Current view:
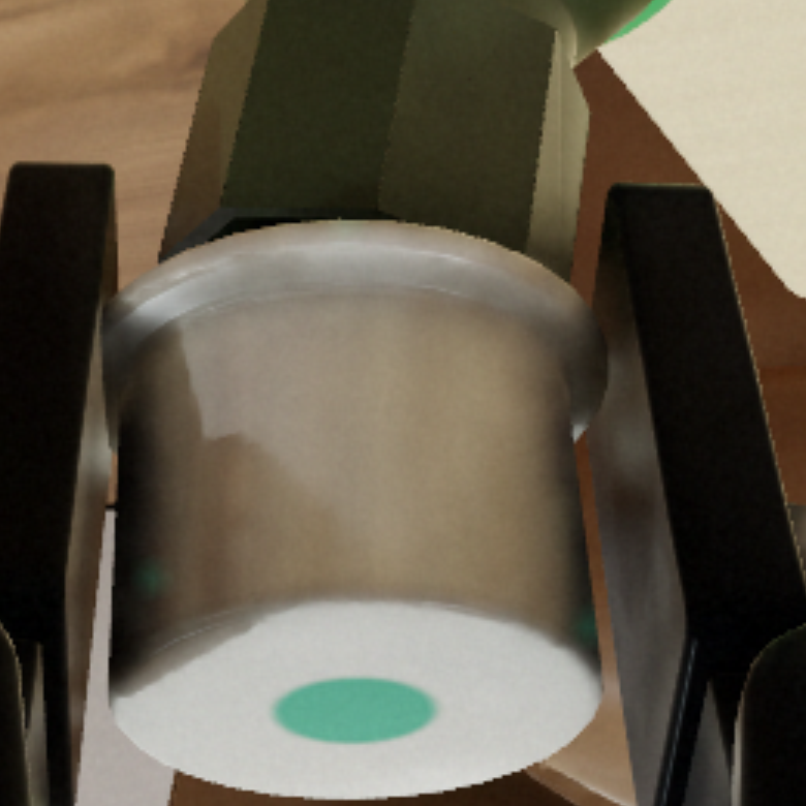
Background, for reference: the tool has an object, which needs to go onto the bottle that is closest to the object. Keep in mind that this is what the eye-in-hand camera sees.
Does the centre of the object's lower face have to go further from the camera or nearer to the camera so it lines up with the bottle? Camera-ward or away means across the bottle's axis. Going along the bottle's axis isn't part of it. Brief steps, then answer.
Leading end at [341, 365], bottle at [356, 303]
Gap along the axis ≈ 6.7 mm
Pushed straight on, it lands at [357, 278]
Its miss has a component of 25.1 px nearer to the camera
Scale that way ≈ 6.18 px/mm
Offset = 25.1 / 6.18 = 4.1 mm
=> Further
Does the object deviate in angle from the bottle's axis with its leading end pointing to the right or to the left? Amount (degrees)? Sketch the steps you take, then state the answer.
Leading end at [341, 365]
20 mm back along its center line: [354, 655]
If it were straight, that would be at [285, 662]
The difference has a component of 66.1 px to the right
At about 16.28 px/mm, that's 66.1 / 16.28 = 4.1 mm
Its back end leans asin(4.1 / 20) = 12° that way, so its leading end points to the left
=> 12 deg left
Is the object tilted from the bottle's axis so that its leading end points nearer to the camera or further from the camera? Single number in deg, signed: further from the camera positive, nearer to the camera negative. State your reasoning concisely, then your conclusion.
If it were straight, the object would be seen about 67° from end-on
It's seen about 60° from end-on
Its back end leans 67 - 60 = 7° nearer to the camera, so its leading end points further from the camera
=> +7
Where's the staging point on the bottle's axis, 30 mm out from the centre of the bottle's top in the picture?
[276, 735]
